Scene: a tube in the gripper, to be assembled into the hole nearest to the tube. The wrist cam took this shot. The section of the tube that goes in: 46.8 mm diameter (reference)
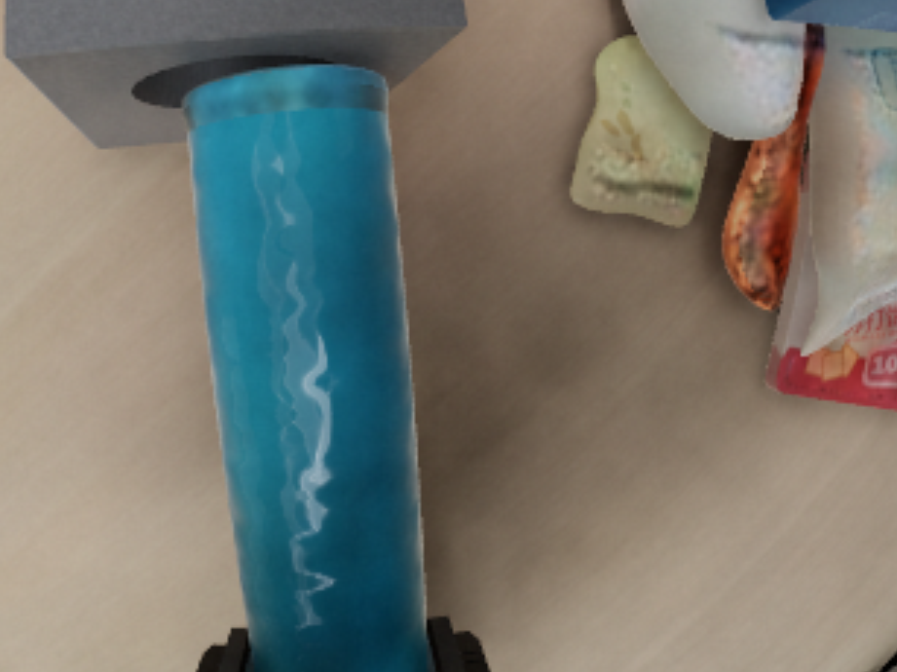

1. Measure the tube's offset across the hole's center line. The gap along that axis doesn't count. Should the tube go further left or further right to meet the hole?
left

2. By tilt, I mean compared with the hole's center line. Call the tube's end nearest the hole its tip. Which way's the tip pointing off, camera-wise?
Toward the camera.

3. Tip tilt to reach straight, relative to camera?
2° away from the camera.
